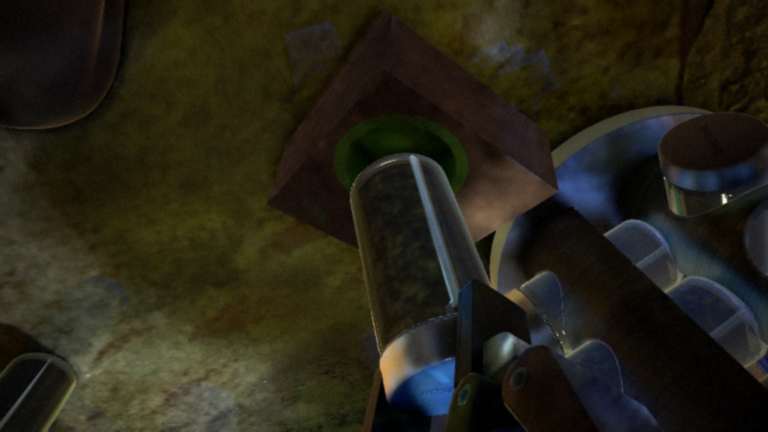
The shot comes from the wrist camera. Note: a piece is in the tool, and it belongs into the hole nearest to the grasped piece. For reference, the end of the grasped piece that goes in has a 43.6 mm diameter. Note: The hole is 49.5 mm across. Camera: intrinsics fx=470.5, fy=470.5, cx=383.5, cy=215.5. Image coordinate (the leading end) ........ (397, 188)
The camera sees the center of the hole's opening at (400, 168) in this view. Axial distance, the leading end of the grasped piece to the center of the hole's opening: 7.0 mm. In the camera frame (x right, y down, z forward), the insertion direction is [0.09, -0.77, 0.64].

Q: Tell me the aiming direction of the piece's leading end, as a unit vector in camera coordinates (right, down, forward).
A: [-0.18, -0.72, 0.67]

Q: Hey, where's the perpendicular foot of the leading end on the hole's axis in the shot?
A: (399, 179)

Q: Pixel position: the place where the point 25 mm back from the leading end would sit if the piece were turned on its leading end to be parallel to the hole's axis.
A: (393, 233)

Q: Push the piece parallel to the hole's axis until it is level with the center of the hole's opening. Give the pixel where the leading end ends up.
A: (398, 177)

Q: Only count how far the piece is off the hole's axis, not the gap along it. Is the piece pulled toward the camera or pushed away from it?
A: pushed

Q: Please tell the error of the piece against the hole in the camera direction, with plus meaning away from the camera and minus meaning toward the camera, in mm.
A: +5.9 mm

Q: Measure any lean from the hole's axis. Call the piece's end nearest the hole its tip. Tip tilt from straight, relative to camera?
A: 4° away from the camera.

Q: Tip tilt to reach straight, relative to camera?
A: 4° toward the camera.

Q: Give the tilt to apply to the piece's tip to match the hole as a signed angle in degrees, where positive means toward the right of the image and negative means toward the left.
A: +15°

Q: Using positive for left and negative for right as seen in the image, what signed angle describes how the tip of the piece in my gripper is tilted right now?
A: 15°
